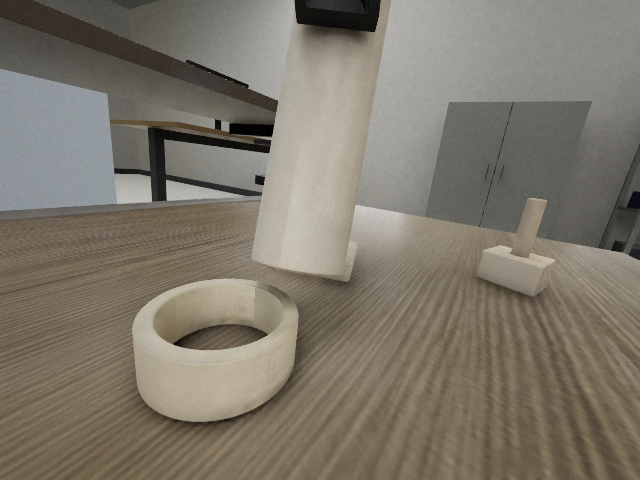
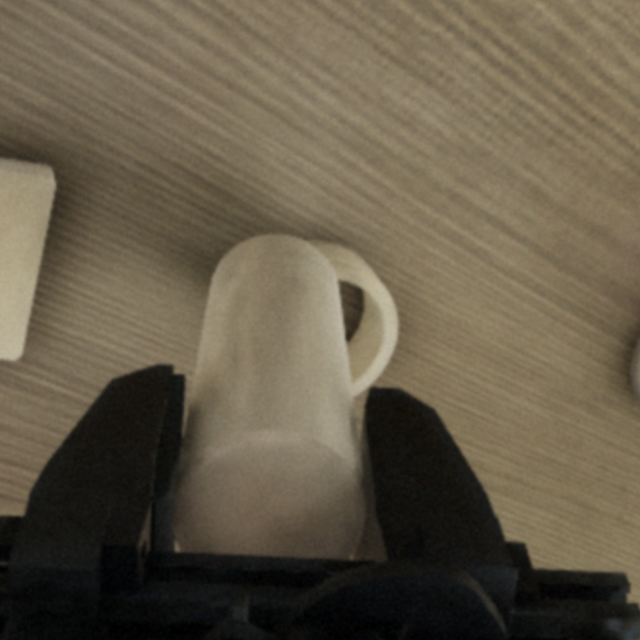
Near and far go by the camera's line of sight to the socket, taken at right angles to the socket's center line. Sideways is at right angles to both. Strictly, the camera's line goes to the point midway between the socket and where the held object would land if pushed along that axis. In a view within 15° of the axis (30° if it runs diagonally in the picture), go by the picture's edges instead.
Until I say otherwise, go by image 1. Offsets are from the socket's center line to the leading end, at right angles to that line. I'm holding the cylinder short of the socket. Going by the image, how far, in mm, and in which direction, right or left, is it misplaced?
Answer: 21 mm, right
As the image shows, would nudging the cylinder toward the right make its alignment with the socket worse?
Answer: Yes
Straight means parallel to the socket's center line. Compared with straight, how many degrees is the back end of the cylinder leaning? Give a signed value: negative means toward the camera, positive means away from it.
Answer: +14.2°
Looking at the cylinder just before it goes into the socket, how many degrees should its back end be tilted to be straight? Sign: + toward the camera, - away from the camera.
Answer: +14.2°
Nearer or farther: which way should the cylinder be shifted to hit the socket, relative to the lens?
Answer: Nearer
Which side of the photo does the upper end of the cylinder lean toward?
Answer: The right.
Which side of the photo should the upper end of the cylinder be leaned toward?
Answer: The left.
